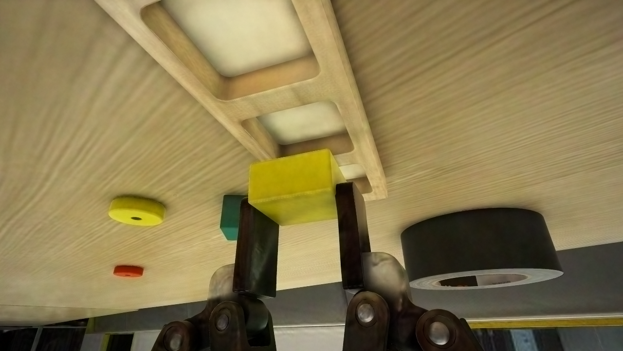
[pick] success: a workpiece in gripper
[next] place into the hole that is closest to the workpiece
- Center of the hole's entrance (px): (301, 137)
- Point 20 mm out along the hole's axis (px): (301, 179)
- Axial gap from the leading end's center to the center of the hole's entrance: 16.1 mm
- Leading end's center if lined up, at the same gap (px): (301, 171)
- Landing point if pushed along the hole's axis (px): (301, 139)
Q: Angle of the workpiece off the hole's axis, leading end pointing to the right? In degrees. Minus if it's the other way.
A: -1
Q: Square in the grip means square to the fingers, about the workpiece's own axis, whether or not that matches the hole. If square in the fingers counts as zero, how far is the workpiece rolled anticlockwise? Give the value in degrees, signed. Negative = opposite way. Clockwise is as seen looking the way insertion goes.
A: -2
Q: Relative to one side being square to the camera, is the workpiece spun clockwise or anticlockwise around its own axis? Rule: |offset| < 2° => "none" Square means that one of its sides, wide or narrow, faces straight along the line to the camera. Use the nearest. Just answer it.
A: Anticlockwise
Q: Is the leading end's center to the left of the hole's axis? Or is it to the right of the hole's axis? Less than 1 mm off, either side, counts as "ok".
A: ok
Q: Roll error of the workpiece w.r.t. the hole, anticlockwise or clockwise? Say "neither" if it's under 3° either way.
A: neither
